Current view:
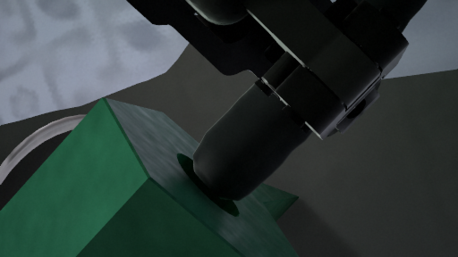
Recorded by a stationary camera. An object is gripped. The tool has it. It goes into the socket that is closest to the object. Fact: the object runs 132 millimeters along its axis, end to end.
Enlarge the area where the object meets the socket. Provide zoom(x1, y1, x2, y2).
zoom(140, 70, 310, 240)
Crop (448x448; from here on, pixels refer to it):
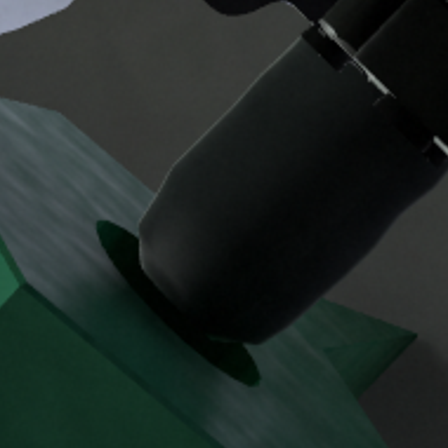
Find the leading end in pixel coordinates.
[176, 302]
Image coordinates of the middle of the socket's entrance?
[177, 302]
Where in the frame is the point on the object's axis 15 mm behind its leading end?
[276, 202]
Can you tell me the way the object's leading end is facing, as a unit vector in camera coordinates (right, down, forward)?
[-0.70, 0.71, 0.08]
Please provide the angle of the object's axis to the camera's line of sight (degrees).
82.9
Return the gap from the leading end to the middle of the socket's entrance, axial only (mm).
1.3
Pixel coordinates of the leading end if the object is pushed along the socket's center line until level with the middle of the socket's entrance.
[167, 311]
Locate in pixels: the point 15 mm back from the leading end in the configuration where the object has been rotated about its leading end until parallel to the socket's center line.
[271, 200]
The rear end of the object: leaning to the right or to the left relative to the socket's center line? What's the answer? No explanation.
Right
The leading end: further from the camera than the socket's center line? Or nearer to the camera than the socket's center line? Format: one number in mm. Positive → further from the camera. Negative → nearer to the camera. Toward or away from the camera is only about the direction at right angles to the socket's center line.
-6.2
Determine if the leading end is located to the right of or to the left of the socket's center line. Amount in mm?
0.1 mm left
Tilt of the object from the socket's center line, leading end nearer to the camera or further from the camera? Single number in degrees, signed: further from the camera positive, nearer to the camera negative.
-6.6
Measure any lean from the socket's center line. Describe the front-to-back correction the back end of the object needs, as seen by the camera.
Leaning toward the camera
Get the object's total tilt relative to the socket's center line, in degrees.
6.9
